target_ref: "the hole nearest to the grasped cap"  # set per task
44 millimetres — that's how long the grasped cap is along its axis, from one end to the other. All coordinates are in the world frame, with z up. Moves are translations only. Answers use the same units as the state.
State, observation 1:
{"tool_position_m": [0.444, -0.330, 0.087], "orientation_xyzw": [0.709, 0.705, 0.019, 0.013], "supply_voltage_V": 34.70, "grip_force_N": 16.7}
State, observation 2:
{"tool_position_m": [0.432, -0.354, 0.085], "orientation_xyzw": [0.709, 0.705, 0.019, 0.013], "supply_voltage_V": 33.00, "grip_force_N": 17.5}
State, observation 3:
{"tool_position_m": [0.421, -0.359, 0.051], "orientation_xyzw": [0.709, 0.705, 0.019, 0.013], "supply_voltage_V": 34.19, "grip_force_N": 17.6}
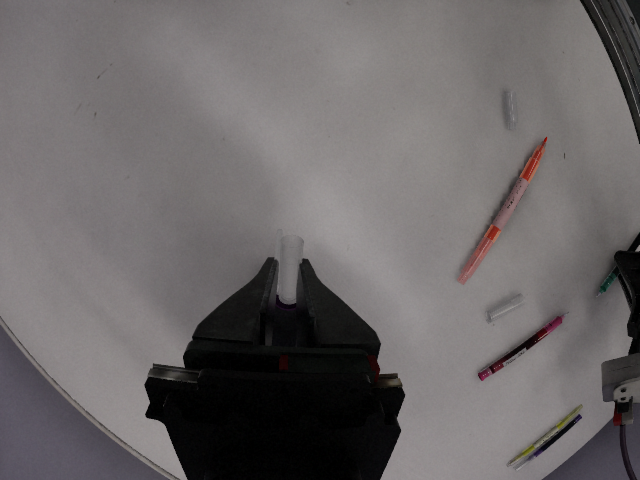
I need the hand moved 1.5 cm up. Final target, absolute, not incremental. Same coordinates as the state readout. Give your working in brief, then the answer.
Now at [0.421, -0.359, 0.051]
Move by [0.000, 0.000, 0.015]
x: 0.421 + 0.000 = 0.421
y: -0.359 + 0.000 = -0.359
z: 0.051 + 0.015 = 0.066
=> [0.421, -0.359, 0.066]
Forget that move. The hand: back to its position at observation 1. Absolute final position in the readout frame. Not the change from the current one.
[0.444, -0.330, 0.087]
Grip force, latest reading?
17.6 N
